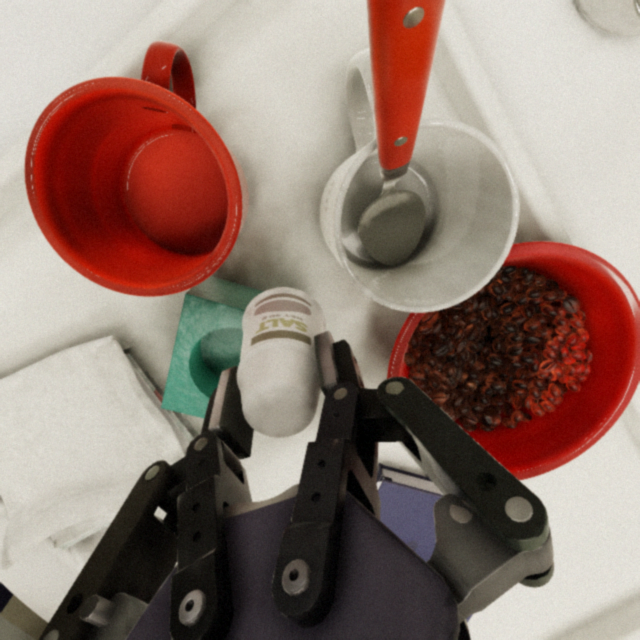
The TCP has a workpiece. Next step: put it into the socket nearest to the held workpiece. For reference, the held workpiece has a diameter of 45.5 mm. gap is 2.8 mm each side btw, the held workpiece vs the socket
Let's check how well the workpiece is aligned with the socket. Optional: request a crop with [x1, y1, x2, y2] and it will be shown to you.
[130, 110, 470, 450]
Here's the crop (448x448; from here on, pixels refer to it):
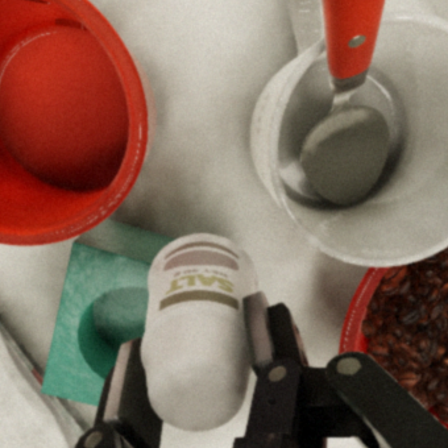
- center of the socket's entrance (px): (134, 339)
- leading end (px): (203, 283)
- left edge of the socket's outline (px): (78, 325)
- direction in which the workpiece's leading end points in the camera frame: [-0.06, -0.47, 0.88]
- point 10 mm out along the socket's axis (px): (130, 349)
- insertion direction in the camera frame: [-0.05, -0.32, 0.95]
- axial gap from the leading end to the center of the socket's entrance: 11.4 mm
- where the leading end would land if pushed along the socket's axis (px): (204, 274)
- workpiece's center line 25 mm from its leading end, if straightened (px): (200, 305)

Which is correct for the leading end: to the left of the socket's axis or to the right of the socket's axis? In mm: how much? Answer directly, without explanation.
22.1 mm right

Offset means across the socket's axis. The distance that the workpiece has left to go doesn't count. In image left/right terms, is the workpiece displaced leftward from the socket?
No

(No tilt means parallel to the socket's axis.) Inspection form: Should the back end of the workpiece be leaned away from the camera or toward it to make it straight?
The back end should be leaned 9° toward the camera.

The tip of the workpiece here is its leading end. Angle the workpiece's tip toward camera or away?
away

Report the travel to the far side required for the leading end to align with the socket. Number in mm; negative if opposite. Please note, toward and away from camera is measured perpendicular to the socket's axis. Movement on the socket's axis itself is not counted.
38.8

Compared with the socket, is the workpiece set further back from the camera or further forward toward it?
Further forward

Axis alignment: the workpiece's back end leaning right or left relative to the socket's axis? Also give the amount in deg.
3° right

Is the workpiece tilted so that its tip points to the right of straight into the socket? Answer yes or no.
no
